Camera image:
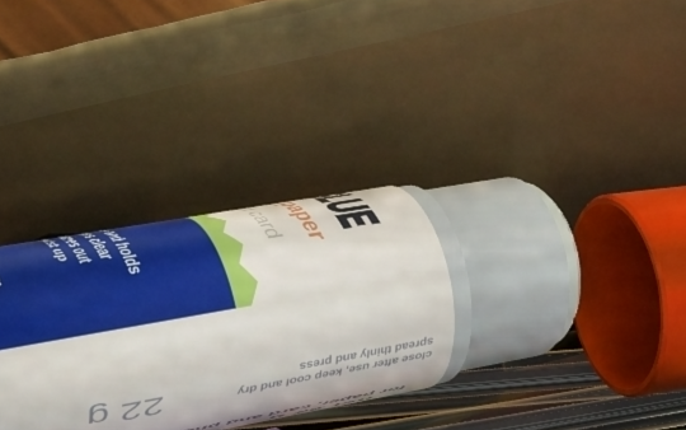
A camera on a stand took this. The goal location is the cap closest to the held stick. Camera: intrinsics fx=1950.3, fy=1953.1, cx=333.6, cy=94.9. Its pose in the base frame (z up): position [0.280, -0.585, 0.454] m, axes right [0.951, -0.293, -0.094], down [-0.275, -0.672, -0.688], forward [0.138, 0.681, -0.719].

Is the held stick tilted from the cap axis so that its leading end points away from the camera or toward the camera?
away

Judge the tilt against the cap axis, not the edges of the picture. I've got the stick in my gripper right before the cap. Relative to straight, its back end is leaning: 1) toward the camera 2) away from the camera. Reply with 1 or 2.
1

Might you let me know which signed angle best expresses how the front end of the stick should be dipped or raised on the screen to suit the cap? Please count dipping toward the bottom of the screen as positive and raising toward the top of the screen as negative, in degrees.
+2.6°

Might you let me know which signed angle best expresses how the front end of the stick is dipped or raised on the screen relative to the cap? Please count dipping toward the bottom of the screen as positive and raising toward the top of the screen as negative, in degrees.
-2.6°

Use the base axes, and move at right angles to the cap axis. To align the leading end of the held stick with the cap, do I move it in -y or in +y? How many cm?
0.51 cm -y

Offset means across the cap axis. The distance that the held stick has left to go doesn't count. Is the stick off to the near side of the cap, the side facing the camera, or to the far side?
far

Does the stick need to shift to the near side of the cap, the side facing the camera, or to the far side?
near

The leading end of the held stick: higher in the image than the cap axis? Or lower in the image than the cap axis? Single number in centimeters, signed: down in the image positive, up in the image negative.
-0.55

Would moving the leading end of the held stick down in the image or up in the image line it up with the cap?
down

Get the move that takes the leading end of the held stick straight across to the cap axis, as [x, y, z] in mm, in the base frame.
[-0.7, -5.1, -2.3]

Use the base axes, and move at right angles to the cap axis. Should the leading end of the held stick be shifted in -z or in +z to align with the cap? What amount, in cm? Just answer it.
0.23 cm -z

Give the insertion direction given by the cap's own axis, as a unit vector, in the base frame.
[0.96, 0.00, -0.28]

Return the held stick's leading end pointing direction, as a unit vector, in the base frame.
[0.94, 0.10, -0.33]
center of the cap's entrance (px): (613, 296)
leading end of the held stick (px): (538, 263)
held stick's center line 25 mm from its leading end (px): (371, 290)
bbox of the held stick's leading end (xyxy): [495, 181, 585, 344]
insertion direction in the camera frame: [0.94, -0.07, 0.33]
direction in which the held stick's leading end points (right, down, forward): [0.90, -0.10, 0.43]
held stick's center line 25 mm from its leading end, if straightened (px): (362, 282)
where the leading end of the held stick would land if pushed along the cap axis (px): (603, 255)
